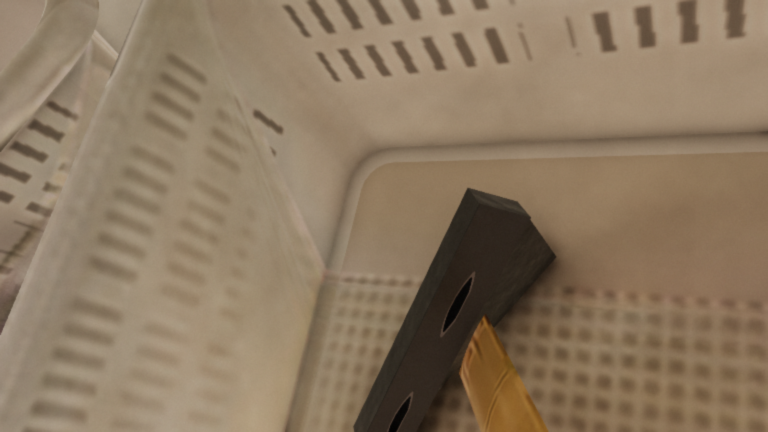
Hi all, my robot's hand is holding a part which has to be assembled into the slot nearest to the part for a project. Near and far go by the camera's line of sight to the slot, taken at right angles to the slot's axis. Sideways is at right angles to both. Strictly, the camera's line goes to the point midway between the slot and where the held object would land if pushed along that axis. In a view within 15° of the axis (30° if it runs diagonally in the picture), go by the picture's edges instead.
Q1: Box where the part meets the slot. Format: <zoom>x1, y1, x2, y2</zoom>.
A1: <zoom>340, 152, 620, 432</zoom>
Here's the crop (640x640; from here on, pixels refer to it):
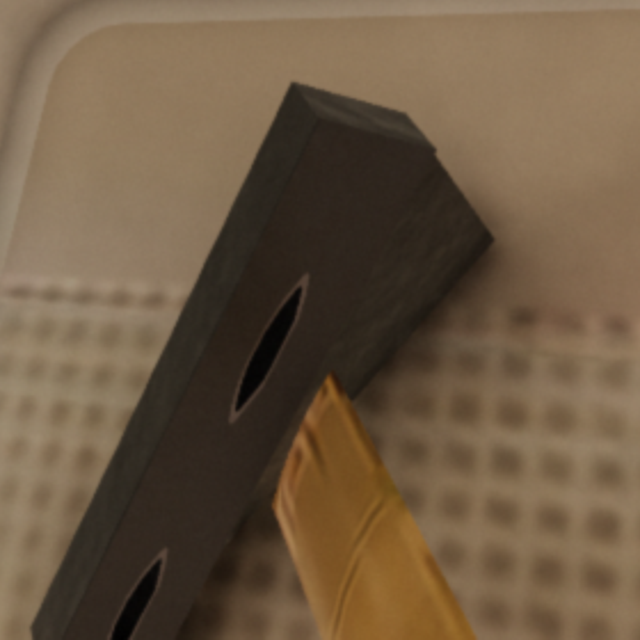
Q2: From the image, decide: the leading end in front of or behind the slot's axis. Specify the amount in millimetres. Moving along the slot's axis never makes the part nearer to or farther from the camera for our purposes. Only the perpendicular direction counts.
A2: Behind, 6 mm
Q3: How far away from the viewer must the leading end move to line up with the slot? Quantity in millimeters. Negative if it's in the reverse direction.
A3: -6
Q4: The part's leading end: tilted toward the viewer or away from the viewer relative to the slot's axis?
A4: Away
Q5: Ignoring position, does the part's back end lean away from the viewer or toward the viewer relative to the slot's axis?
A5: Toward
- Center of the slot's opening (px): (267, 350)
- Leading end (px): (302, 438)
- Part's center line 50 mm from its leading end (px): (368, 588)
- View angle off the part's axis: 33°
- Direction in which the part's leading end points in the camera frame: [-0.09, -0.31, 0.95]
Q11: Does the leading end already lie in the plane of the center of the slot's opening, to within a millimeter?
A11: No
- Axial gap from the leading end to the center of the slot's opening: 22 mm
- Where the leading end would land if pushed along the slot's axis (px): (269, 373)
